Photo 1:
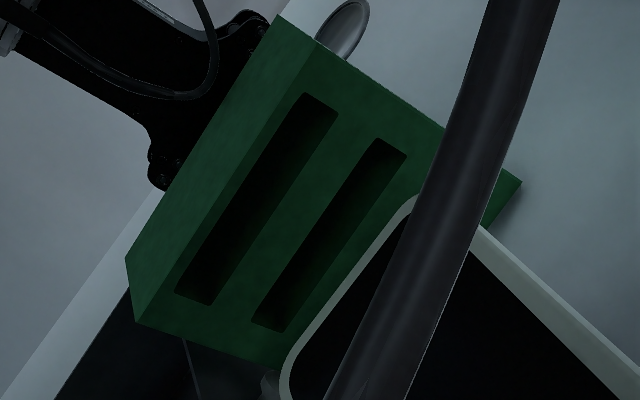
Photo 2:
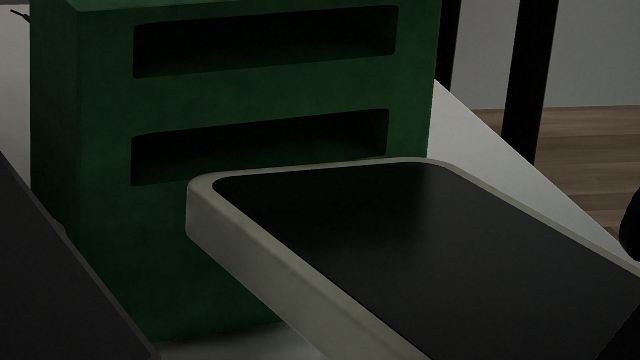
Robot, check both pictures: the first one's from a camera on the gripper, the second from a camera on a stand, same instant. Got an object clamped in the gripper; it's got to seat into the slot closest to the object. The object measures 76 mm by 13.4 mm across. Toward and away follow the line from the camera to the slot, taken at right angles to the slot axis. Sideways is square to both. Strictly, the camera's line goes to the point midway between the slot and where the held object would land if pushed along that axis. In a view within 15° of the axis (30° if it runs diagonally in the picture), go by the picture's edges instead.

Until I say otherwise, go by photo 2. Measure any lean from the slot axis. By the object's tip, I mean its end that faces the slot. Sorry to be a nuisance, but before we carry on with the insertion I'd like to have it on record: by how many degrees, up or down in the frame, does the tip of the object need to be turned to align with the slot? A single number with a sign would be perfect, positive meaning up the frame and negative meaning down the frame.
+4°

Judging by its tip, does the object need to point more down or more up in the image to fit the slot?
up

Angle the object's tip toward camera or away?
toward

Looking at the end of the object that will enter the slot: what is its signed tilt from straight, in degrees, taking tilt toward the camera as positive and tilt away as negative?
-3°

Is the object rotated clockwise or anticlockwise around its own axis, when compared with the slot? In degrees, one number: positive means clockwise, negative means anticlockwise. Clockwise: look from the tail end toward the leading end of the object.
+2

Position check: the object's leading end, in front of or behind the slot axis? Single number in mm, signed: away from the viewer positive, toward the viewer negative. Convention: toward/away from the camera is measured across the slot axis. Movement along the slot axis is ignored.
0

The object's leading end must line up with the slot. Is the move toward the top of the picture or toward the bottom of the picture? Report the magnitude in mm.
1 mm up
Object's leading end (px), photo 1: [359, 287]
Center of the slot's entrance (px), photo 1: [326, 239]
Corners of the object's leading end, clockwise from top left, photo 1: [407, 195], [438, 215], [315, 373], [282, 358]
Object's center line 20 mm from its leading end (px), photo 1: [382, 324]
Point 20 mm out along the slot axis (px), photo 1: [348, 270]
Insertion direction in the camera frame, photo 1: [-0.33, -0.43, 0.84]
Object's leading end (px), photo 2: [308, 187]
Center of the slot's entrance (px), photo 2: [264, 145]
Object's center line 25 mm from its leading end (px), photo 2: [352, 217]
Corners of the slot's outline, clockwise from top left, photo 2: [131, 135], [389, 107], [385, 155], [130, 186]
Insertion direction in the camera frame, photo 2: [-0.44, -0.38, 0.82]
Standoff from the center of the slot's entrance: 29 mm
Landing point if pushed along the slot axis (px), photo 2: [262, 146]
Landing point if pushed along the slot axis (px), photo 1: [326, 241]

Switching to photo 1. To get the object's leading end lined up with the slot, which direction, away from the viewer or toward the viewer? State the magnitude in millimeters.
0 mm
